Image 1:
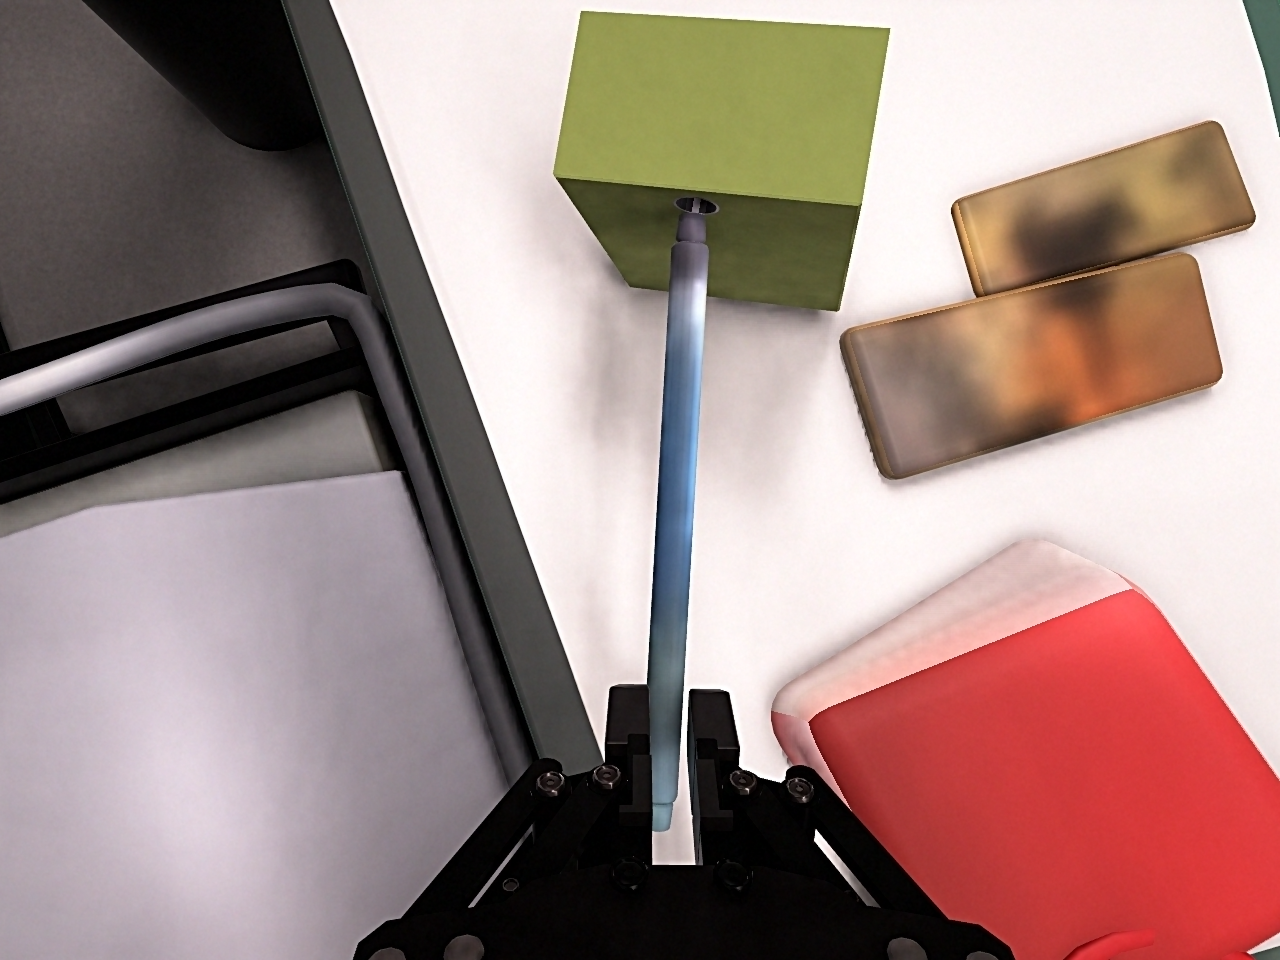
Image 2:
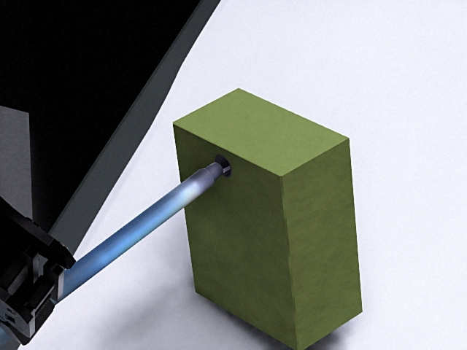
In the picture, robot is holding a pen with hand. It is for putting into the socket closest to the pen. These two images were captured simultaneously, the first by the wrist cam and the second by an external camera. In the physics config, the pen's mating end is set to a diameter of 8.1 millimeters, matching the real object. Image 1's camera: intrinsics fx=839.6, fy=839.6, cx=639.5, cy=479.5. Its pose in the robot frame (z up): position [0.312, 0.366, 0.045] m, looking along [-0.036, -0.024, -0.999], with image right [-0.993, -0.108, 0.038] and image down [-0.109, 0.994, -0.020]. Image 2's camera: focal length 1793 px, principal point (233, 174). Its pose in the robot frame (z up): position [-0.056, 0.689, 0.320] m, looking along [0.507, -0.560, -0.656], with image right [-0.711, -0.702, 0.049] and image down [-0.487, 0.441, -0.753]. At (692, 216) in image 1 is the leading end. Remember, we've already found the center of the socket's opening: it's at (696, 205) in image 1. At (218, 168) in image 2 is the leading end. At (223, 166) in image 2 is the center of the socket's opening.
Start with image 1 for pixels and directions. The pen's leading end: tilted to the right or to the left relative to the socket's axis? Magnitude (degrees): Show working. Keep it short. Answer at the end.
Leading end at (692, 216)
50 mm back along its center line: (678, 450)
If it were straight, that would be at (653, 447)
The difference has a component of 25.6 px to the right
At about 4.69 px/mm, that's 25.6 / 4.69 = 5.5 mm
Its tail end leans asin(5.5 / 50) = 6° that way, so its leading end points to the left
Final answer: 6° left

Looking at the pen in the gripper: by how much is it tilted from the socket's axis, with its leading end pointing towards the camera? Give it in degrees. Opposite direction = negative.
3

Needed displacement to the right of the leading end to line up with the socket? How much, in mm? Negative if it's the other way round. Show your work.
Leading end at (692, 216), socket at (696, 205)
Gap along the axis ≈ 2.3 mm
Pushed straight in, it lands at (693, 205)
Its miss has a component of 2.4 px to the left
Scale that way ≈ 4.69 px/mm
Offset = 2.4 / 4.69 = 0.5 mm
Final answer: 0.5
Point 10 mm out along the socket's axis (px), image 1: (688, 251)
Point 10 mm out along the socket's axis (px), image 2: (203, 176)
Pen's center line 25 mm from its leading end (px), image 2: (173, 201)
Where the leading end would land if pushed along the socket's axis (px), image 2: (222, 166)
